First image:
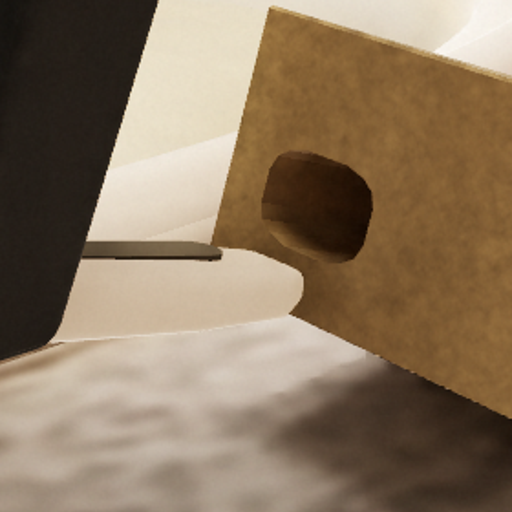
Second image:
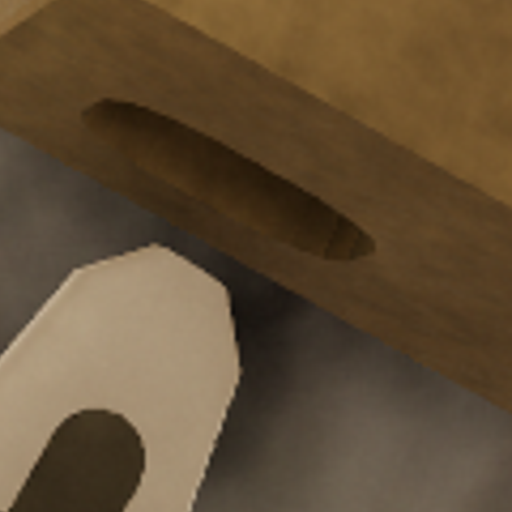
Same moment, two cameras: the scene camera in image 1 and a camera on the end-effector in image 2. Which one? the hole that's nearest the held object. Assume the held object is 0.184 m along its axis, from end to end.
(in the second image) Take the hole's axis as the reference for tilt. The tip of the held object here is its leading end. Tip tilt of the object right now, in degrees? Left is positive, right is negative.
-6°
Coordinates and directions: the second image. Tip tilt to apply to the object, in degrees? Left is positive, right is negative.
+6°
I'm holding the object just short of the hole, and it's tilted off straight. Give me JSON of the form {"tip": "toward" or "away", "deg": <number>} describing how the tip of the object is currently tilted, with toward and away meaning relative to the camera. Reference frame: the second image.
{"tip": "toward", "deg": 6}
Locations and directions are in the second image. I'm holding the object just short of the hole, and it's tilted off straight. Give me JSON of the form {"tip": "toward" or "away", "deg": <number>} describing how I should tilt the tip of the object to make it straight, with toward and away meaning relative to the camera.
{"tip": "away", "deg": 6}
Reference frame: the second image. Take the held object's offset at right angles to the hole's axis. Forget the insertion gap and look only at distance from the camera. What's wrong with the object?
Too far from the camera.
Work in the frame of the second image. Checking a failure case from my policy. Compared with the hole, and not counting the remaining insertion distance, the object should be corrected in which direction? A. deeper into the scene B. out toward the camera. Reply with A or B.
B
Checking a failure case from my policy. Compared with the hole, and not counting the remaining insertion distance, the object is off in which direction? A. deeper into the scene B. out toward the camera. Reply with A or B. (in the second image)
A
